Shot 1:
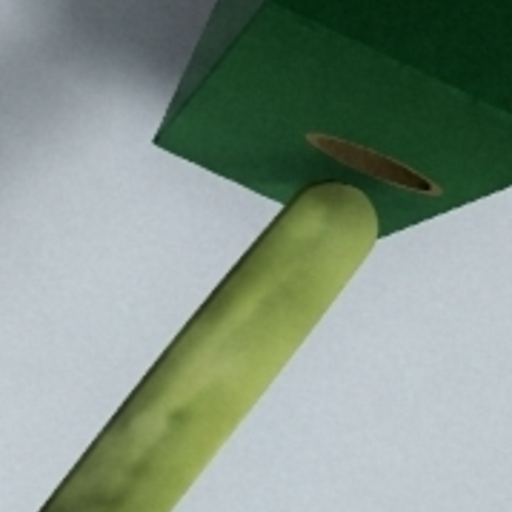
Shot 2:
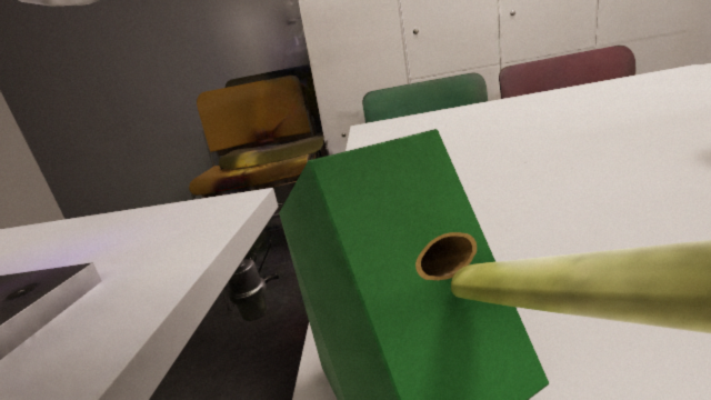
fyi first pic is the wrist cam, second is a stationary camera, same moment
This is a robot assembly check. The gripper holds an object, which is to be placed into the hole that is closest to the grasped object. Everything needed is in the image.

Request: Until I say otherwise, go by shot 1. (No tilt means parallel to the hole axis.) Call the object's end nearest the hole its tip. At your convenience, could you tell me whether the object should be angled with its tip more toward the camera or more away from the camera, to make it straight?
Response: Toward

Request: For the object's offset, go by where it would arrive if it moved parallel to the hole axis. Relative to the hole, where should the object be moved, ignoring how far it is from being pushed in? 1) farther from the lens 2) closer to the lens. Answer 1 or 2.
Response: 2

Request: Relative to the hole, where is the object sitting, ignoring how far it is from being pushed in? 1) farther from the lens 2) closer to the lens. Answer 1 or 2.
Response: 1

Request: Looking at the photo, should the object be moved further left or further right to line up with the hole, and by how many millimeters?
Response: Further right, 1 mm

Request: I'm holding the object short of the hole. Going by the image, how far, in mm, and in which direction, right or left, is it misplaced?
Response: 1 mm, left

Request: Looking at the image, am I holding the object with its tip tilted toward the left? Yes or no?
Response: No

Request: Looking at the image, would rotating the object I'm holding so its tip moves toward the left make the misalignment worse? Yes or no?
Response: No
